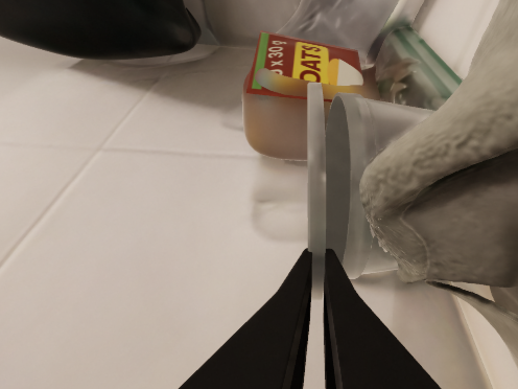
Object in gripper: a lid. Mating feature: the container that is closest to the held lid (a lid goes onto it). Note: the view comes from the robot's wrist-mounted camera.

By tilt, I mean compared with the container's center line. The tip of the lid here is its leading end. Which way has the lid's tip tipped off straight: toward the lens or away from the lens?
Toward the lens, by 3°.
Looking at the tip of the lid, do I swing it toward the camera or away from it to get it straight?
Away
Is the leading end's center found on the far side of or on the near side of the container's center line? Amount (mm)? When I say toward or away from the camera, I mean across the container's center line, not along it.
Can't tell exactly from this view: probably between 22.0 mm to the near side and 3.0 mm to the near side. A closer look or another angle would help.
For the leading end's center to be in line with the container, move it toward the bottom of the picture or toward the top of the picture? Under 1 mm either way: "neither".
up
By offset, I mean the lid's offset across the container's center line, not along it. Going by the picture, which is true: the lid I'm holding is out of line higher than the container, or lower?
lower
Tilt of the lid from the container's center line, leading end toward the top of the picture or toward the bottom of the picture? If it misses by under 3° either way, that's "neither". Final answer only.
neither
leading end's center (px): [318, 188]
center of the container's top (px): [331, 184]
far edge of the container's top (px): [321, 184]
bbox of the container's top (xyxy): [321, 92, 351, 279]
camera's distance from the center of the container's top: 16.9 cm
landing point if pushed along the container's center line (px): [334, 189]
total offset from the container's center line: 12.7 mm
